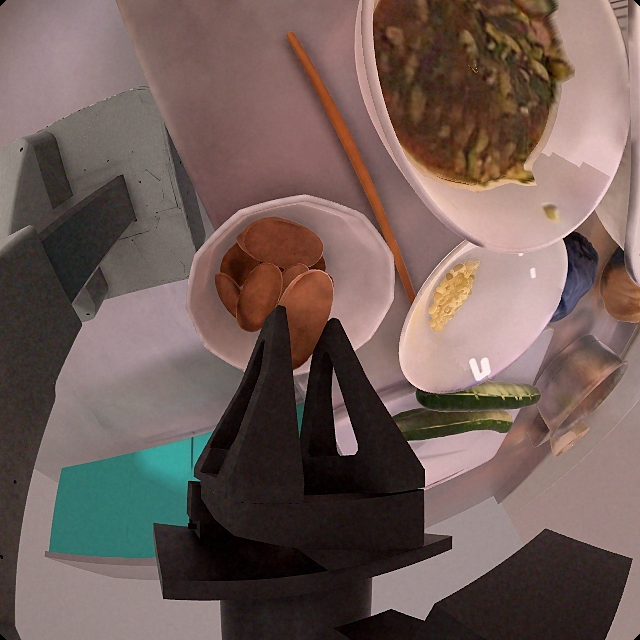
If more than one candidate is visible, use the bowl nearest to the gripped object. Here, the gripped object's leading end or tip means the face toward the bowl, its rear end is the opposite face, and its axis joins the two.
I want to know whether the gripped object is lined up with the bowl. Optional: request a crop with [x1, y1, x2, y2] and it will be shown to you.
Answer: [120, 60, 470, 410]
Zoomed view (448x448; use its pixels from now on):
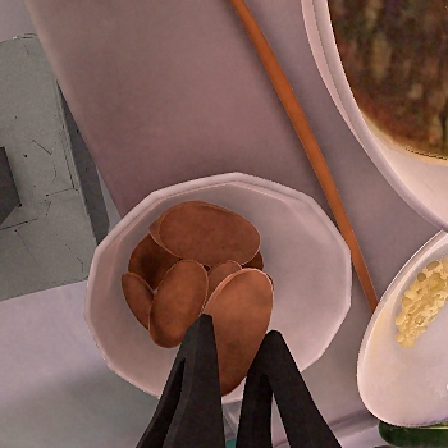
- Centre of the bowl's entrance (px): [224, 312]
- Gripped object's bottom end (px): [226, 337]
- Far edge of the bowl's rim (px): [248, 397]
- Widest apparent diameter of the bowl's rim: 263 px
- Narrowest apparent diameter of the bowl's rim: 214 px
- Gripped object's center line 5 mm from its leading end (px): [230, 343]
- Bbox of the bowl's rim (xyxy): [90, 180, 346, 403]
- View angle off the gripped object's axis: 30.3°
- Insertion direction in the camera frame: [-0.23, -0.61, 0.76]
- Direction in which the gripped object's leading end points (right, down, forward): [-0.31, -0.43, 0.85]
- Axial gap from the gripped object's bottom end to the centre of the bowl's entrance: 24.0 mm
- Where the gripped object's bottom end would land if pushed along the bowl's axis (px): [216, 300]
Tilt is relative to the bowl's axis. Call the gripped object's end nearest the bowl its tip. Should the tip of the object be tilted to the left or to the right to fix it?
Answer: The tip should be tilted to the right.
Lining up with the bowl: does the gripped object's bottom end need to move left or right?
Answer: Right
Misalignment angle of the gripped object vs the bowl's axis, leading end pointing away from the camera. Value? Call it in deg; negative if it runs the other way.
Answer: 10.2
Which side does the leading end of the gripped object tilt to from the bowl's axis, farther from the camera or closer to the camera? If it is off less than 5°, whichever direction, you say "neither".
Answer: Farther
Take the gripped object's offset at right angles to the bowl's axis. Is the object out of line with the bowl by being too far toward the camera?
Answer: Yes
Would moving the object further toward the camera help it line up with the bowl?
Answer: No
